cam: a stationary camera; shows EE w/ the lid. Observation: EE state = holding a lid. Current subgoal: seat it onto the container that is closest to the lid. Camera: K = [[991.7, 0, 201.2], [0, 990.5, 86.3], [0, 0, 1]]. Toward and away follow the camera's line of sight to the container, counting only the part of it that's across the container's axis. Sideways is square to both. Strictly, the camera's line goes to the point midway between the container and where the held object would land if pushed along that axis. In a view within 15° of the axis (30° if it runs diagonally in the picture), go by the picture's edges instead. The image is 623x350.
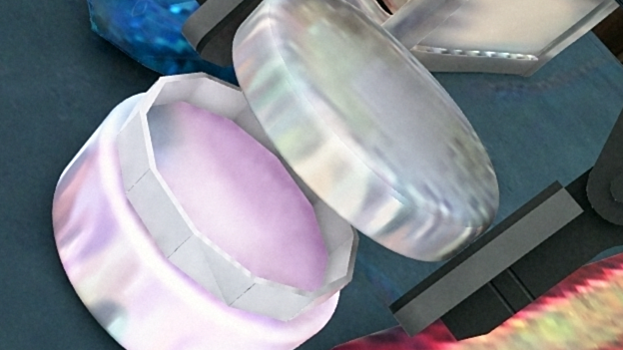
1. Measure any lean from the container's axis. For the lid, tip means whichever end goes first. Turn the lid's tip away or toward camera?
away
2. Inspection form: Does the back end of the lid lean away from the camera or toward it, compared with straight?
The back end leans 2.5° away from the camera.
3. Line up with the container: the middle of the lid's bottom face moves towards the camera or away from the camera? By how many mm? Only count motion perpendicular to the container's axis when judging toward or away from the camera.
7 mm towards
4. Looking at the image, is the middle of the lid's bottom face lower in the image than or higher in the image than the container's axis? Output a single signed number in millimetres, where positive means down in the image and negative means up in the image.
6
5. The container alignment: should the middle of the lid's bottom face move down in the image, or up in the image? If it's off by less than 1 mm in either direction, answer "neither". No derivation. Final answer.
up
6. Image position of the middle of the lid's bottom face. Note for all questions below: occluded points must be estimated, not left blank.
[352, 130]
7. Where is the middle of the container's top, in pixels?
[254, 176]
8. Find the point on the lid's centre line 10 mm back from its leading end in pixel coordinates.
[388, 97]
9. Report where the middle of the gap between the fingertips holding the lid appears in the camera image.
[306, 170]
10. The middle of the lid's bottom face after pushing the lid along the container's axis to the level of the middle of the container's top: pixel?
[290, 187]
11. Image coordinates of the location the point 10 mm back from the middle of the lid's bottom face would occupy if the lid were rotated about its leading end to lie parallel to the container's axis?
[387, 98]
